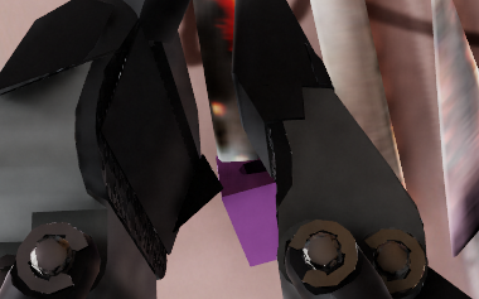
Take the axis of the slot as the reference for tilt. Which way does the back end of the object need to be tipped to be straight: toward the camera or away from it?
The back end needs to be tipped toward the camera.

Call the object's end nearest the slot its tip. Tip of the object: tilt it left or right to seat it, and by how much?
Right by 10°

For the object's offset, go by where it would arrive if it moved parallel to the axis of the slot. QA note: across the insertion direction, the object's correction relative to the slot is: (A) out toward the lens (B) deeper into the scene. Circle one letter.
A

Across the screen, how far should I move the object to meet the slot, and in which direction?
3.8 mm to the right
